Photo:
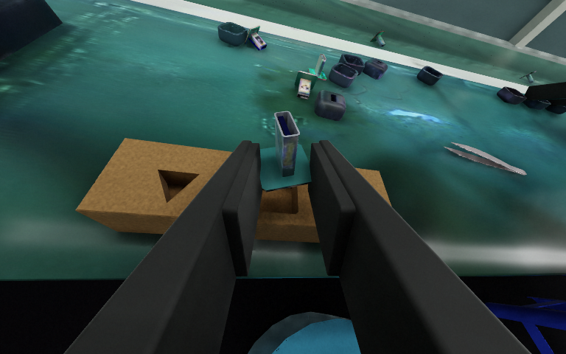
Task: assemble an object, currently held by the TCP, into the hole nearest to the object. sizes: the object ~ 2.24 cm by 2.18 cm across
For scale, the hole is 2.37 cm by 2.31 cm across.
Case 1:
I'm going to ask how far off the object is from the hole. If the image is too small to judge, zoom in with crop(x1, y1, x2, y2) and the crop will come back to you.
crop(200, 110, 340, 250)
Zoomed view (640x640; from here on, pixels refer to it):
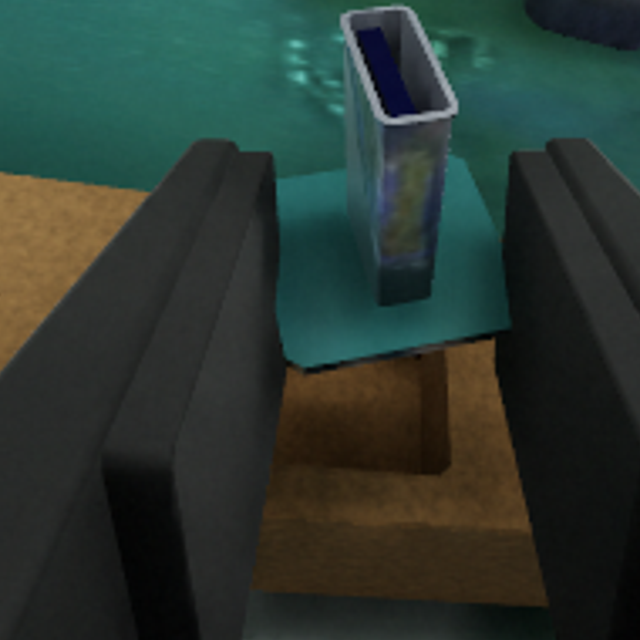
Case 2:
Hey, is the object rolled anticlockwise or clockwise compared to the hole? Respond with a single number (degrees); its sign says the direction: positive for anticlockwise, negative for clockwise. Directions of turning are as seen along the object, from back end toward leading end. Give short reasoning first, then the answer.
Across its leading end, its midline runs from (268, 286) to (492, 247)
Matched to the hole, that would run from (267, 264) to (498, 268)
So it's rolled about 14° anticlockwise
Answer: +14
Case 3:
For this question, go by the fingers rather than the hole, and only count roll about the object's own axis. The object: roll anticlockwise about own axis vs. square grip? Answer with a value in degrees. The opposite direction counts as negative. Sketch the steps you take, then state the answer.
Across its leading end, its midline runs from (268, 286) to (492, 247)
Square in the fingers, that would run from (267, 265) to (498, 267)
So it's rolled about 14° anticlockwise
Answer: +14
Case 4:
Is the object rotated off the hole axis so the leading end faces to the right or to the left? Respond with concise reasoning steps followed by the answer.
Leading end at (383, 266)
20 mm back along its center line: (390, 93)
If it were straight, that would be at (435, 111)
The difference has a component of 49.1 px to the left
At about 13.41 px/mm, that's 49.1 / 13.41 = 3.7 mm
Its back end leans asin(3.7 / 20) = 11° that way, so its leading end points to the right
Answer: right
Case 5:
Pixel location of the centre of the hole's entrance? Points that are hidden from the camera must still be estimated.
(351, 373)
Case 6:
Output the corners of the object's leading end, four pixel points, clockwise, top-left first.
(250, 202), (457, 169), (533, 339), (290, 387)
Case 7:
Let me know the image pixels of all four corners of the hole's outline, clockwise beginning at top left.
(260, 278), (443, 299), (451, 477), (241, 460)
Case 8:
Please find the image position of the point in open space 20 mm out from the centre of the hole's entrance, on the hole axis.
(385, 275)
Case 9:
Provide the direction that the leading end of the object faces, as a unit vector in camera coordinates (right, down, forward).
[-0.02, 0.61, 0.79]
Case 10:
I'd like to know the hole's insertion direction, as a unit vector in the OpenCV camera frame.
[-0.19, 0.54, 0.82]
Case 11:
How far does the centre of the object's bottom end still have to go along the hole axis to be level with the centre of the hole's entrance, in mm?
21.8 mm
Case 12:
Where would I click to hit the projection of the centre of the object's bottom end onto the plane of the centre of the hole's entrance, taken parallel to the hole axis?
(346, 374)
